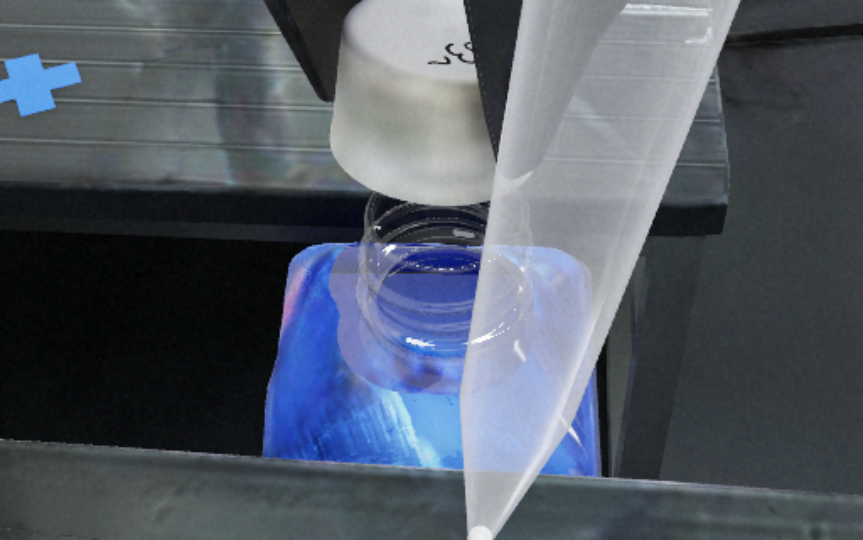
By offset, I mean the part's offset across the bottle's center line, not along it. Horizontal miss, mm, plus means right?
-2.6 mm
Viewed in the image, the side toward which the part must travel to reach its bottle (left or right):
Right
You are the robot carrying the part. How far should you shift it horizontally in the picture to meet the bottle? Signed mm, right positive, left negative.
+2.6 mm
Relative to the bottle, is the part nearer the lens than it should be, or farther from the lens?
Farther
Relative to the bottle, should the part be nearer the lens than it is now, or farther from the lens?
Nearer
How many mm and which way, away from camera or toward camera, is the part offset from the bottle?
1.4 mm away from the camera.
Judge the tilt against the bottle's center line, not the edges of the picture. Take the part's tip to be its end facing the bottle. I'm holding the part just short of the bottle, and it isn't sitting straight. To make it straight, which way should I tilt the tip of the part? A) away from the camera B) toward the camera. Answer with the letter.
A
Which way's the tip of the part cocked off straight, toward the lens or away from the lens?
Toward
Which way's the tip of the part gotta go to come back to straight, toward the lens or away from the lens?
Away
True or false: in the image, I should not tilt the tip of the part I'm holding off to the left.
True
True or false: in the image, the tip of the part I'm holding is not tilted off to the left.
False
